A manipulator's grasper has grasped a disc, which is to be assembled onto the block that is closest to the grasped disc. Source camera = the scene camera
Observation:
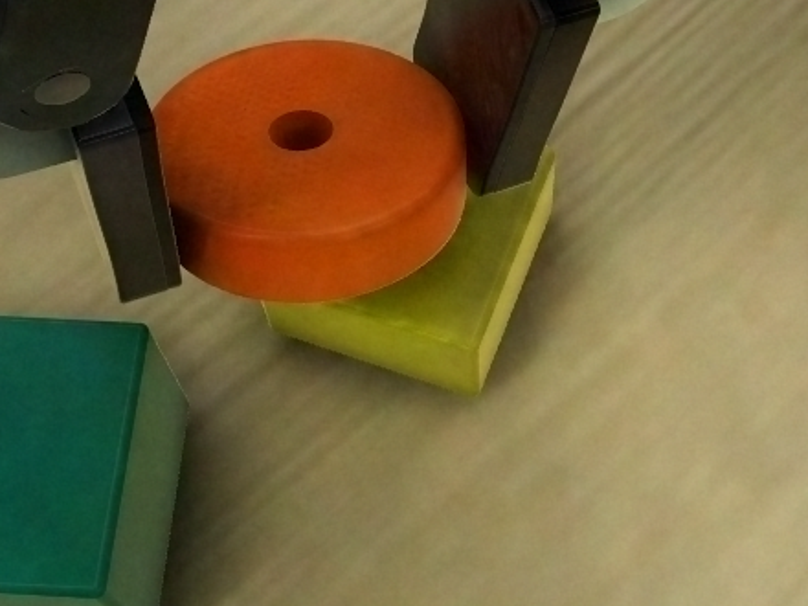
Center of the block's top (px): (406, 210)
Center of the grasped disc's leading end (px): (311, 198)
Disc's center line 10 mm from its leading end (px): (302, 130)
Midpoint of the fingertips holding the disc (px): (303, 186)
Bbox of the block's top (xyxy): [247, 79, 559, 352]
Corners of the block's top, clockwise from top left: (342, 79), (559, 146), (476, 352), (247, 277)
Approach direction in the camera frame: [-0.01, 0.37, 0.93]
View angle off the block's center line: 30°
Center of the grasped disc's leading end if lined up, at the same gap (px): (400, 158)
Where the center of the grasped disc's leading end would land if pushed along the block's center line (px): (323, 248)
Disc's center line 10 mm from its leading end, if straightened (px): (300, 153)

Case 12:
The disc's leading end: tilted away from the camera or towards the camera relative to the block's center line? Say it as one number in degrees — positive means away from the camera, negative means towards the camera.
-19

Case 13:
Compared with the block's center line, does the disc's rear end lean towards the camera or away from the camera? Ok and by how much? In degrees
Away, 19°

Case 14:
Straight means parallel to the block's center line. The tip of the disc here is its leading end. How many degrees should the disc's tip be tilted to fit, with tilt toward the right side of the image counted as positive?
4°

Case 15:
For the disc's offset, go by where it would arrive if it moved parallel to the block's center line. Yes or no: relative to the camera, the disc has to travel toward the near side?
No

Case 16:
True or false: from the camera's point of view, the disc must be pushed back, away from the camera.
True
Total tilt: 19°
